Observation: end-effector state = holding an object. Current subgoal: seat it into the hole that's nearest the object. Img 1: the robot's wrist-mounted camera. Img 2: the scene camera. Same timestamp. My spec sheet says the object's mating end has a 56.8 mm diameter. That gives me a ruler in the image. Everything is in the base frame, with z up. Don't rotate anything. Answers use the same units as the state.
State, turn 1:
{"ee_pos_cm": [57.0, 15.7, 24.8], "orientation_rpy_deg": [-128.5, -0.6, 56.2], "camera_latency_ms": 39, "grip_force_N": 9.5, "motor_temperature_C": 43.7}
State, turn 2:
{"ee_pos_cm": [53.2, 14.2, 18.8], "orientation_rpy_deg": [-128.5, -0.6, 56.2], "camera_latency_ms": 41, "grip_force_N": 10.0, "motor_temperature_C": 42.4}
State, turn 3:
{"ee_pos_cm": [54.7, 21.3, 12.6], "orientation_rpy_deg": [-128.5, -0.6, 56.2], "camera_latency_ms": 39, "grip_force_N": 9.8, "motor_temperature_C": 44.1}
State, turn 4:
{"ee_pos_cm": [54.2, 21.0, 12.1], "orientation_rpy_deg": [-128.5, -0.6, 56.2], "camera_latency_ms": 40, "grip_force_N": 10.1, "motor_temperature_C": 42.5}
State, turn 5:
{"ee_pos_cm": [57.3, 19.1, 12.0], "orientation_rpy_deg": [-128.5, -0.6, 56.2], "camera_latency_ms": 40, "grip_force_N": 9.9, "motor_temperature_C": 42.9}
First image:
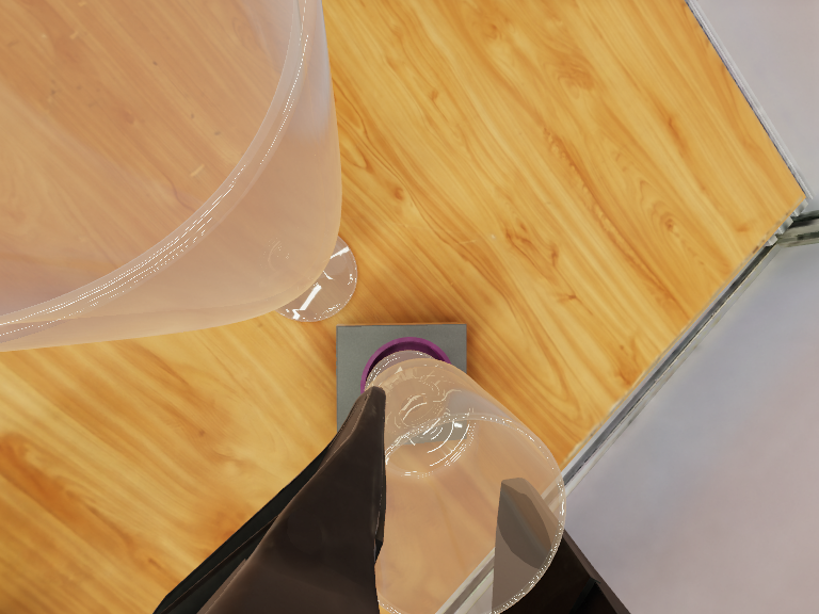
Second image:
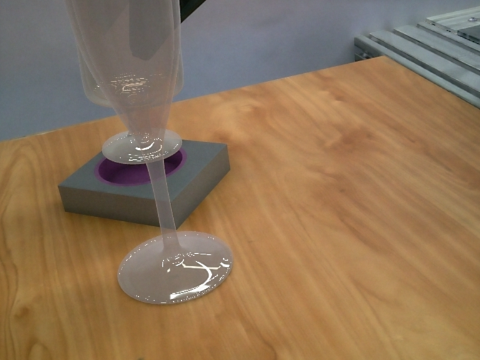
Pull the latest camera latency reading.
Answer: 40 ms

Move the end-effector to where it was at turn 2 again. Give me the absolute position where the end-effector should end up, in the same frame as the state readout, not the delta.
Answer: [53.2, 14.2, 18.8]

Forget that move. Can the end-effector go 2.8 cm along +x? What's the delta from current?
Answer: [2.8, 0.0, 0.0]
